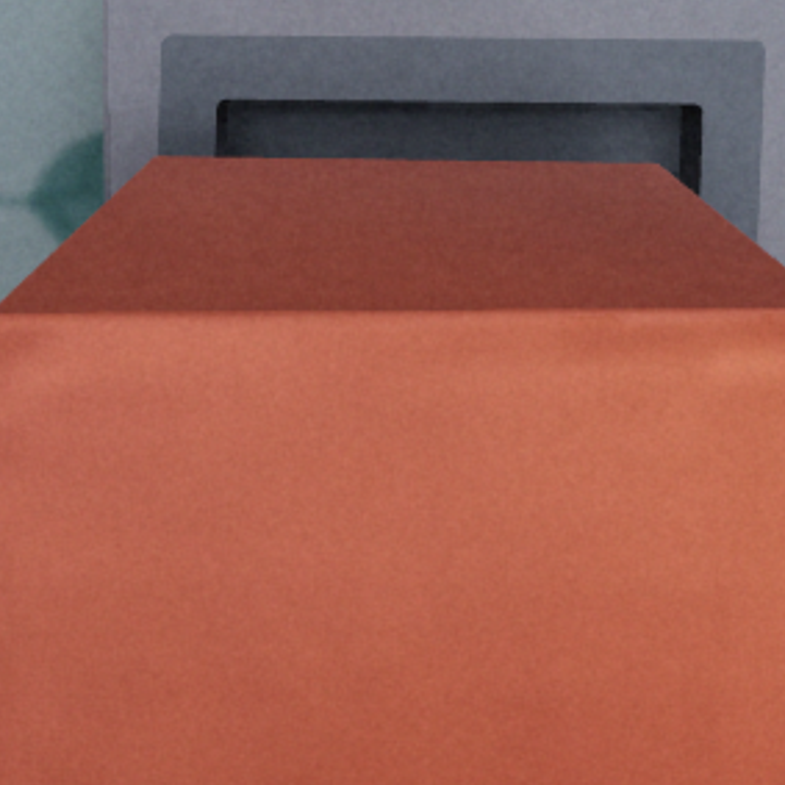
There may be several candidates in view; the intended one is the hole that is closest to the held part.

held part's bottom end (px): (391, 424)
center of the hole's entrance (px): (445, 365)
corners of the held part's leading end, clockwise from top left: (130, 154), (661, 161), (630, 671), (146, 663)
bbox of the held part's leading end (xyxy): [130, 154, 661, 671]
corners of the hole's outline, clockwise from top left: (199, 98), (703, 104), (685, 623), (200, 617)
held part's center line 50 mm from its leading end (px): (392, 631)
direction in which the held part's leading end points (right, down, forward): [0.01, -0.21, 0.98]
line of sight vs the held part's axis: 22°
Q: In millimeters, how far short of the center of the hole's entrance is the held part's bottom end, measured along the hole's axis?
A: Hard to tell when looking along the axis: roughly 9 to 28 mm. A look from the side would help.
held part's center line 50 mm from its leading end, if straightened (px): (395, 569)
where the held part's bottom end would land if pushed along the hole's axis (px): (390, 401)
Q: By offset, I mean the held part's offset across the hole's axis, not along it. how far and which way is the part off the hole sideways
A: 7.8 mm left
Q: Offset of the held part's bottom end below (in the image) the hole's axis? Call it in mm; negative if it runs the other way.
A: +5.2
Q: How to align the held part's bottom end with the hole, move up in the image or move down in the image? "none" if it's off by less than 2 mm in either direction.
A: up
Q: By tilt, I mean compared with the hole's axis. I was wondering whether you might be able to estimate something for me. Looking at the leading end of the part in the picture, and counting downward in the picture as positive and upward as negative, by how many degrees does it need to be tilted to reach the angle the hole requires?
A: +7°
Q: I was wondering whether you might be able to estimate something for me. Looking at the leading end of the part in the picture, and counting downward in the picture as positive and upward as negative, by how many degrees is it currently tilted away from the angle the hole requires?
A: -7°
